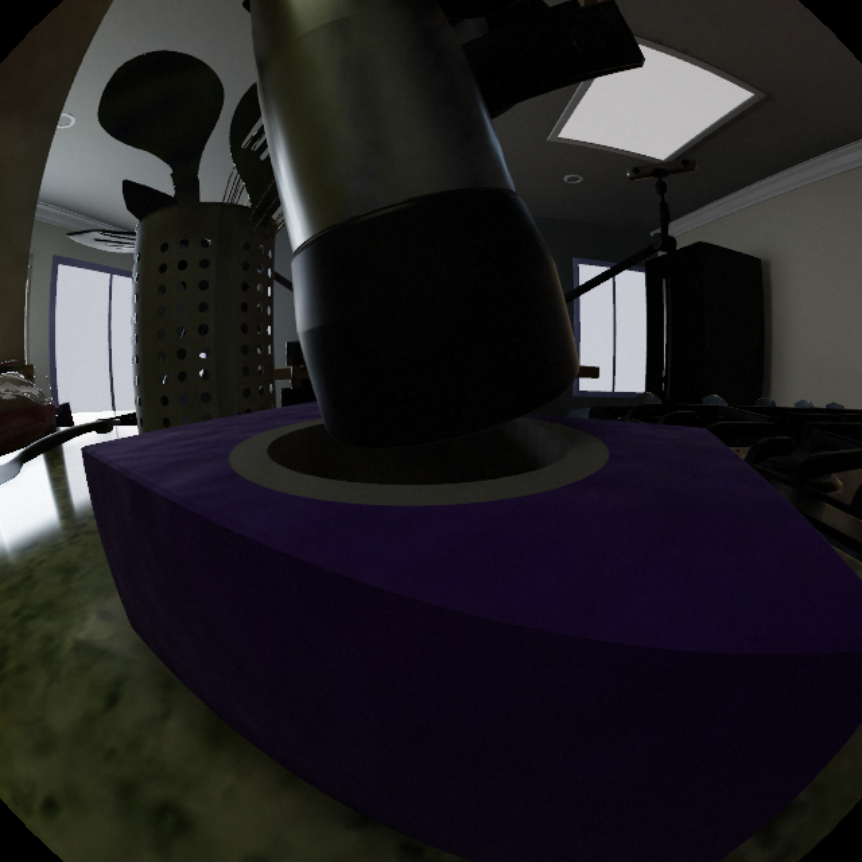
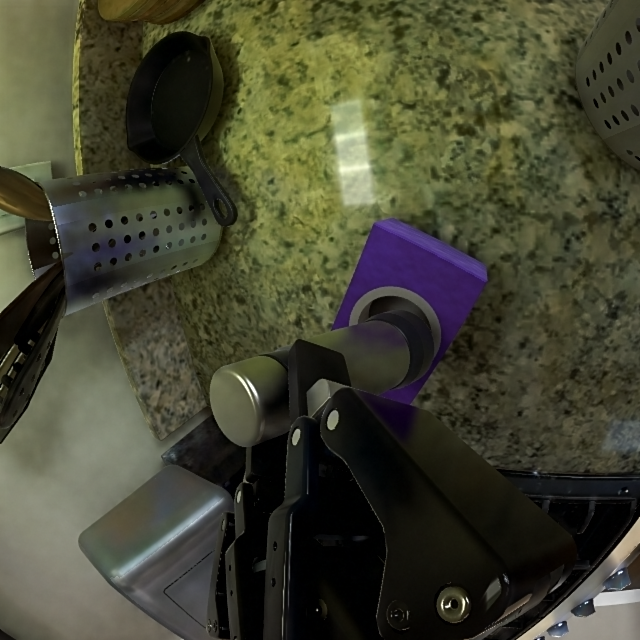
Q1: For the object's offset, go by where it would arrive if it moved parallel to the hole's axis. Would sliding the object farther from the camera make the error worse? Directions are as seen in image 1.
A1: Yes

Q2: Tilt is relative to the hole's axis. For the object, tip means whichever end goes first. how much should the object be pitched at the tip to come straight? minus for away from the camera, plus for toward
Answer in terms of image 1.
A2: +10.8°

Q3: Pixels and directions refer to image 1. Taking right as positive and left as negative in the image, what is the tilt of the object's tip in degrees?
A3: 14.6°

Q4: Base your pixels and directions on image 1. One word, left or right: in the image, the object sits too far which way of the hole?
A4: right

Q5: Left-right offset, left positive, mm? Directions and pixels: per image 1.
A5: -6.4 mm
